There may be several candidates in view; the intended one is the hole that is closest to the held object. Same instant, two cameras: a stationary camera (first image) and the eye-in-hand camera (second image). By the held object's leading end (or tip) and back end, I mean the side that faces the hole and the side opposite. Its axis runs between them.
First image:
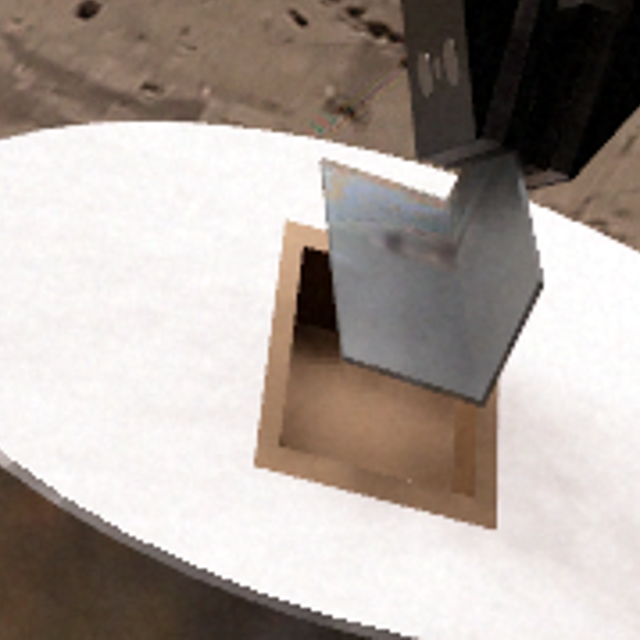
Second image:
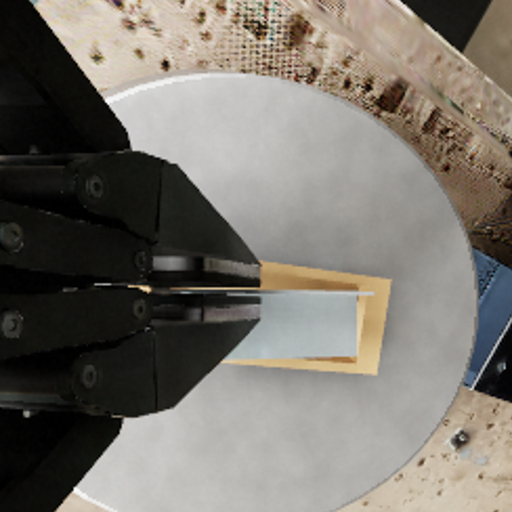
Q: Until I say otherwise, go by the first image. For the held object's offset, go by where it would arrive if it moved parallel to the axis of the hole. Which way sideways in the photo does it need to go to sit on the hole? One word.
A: right

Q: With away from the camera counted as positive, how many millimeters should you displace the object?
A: -0.9 mm

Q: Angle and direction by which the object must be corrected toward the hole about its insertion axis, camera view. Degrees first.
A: 6.7° clockwise

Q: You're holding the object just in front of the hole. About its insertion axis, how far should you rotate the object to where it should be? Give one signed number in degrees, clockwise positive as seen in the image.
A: +6.7°

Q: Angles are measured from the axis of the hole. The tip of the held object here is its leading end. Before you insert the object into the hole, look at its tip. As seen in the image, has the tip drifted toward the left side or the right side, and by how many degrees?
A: The left side, 7.1 degrees
